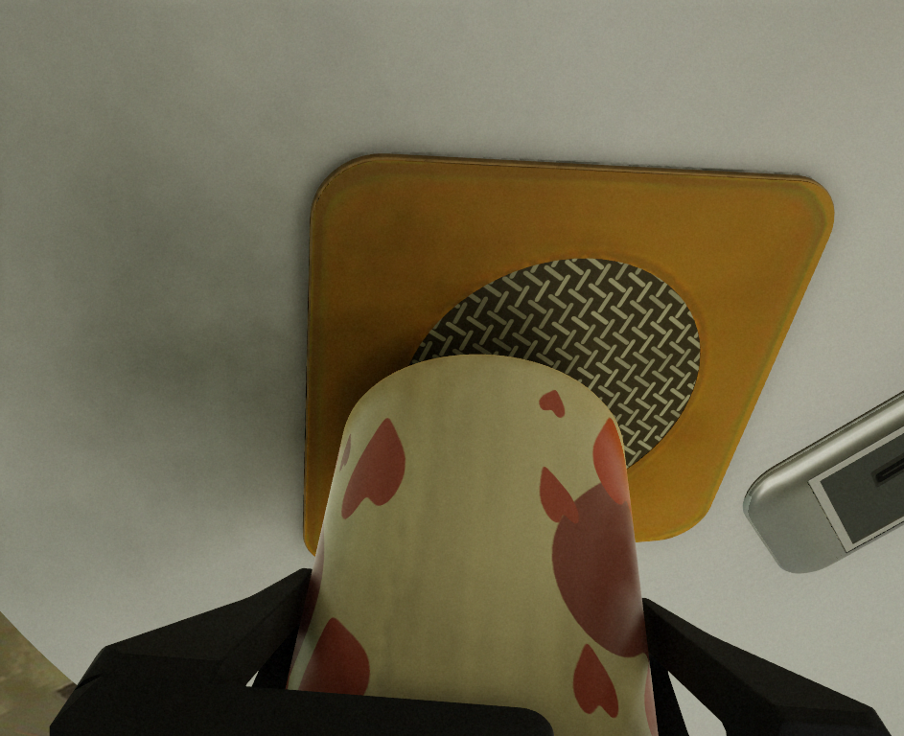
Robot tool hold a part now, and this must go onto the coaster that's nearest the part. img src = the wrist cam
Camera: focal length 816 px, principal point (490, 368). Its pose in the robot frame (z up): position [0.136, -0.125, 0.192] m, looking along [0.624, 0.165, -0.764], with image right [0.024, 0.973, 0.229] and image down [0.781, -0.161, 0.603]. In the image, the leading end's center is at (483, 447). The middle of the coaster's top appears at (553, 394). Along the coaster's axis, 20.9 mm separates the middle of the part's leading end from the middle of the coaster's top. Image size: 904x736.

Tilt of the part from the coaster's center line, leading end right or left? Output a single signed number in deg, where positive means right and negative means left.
17
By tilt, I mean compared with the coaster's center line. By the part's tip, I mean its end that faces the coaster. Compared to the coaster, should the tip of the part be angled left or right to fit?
Left.
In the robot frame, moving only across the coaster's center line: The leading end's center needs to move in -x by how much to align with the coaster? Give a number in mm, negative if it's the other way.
-3.2
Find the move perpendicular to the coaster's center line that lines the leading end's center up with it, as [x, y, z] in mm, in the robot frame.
[3.2, 27.6, 0.0]
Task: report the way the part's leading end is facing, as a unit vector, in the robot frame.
[-0.11, 0.26, -0.96]
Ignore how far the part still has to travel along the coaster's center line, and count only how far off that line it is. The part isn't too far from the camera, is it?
No, it isn't.
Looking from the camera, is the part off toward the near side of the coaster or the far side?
Near side
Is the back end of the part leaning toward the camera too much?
No
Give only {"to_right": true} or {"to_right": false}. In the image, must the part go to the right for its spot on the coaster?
{"to_right": true}
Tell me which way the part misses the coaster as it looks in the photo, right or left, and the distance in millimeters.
Left, 25.7 millimeters
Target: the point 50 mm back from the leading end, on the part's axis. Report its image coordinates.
(475, 605)
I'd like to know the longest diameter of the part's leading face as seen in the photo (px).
271 px
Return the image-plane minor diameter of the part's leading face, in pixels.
173 px
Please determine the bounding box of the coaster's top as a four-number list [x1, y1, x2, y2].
[301, 153, 857, 572]
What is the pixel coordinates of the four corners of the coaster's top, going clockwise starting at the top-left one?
(310, 153), (857, 181), (698, 538), (301, 572)
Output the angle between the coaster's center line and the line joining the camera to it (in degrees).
44°
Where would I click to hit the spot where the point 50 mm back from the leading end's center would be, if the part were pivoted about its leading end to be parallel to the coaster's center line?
(529, 587)
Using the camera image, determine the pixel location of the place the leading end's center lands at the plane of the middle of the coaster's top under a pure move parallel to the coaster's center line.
(468, 401)
